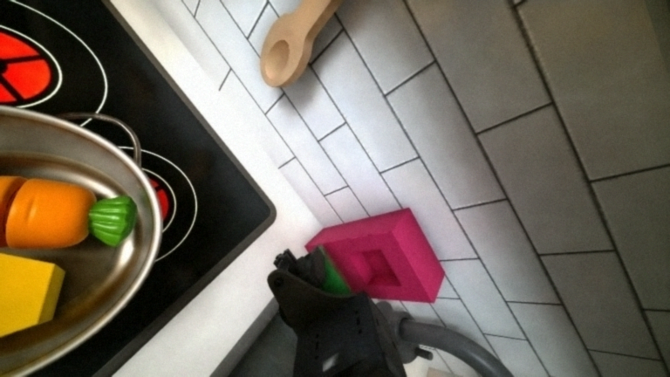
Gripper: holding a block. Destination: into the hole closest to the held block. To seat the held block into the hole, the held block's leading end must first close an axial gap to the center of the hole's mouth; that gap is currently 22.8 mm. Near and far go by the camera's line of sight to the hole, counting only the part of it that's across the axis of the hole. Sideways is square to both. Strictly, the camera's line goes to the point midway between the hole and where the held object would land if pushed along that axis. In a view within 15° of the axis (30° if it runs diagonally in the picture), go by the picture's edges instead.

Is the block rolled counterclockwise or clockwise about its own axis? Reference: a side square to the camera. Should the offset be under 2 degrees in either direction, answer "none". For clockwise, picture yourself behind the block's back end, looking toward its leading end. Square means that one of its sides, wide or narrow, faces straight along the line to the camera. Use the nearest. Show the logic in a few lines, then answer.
Across its leading end, its midline runs from (323, 251) to (348, 283)
Square to the camera, that would run from (323, 249) to (349, 286)
So it's rolled about 25° clockwise
=> Clockwise
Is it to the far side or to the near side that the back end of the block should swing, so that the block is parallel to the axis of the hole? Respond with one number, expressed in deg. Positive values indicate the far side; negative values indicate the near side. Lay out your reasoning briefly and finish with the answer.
If it were straight, the block would be seen about 59° from end-on
It's seen about 95° from end-on
Its back end leans 95 - 59 = 36° to the far side, so its leading end points to the near side
=> -36
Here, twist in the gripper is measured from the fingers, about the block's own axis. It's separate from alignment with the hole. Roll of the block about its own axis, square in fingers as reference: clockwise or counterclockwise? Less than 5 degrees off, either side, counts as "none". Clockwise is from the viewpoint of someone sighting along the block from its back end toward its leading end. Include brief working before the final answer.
Across its leading end, its midline runs from (323, 251) to (348, 283)
Square in the fingers, that would run from (323, 251) to (348, 283)
So it's rolled about 0°
=> none
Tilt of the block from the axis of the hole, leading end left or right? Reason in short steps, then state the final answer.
Leading end at (336, 267)
10 mm back along its center line: (326, 275)
If it were straight, that would be at (329, 276)
The difference has a component of 3.1 px left
At about 1.25 px/mm, that's 3.1 / 1.25 = 2.5 mm
Its back end leans asin(2.5 / 10) = 14° that way, so its leading end points right
=> Right
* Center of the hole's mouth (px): (373, 268)
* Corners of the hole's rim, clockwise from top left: (346, 252), (380, 249), (402, 286), (366, 285)
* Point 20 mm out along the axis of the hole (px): (361, 285)
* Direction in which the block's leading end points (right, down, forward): [0.80, -0.59, 0.10]
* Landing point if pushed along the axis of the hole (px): (350, 250)
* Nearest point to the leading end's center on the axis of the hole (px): (359, 287)
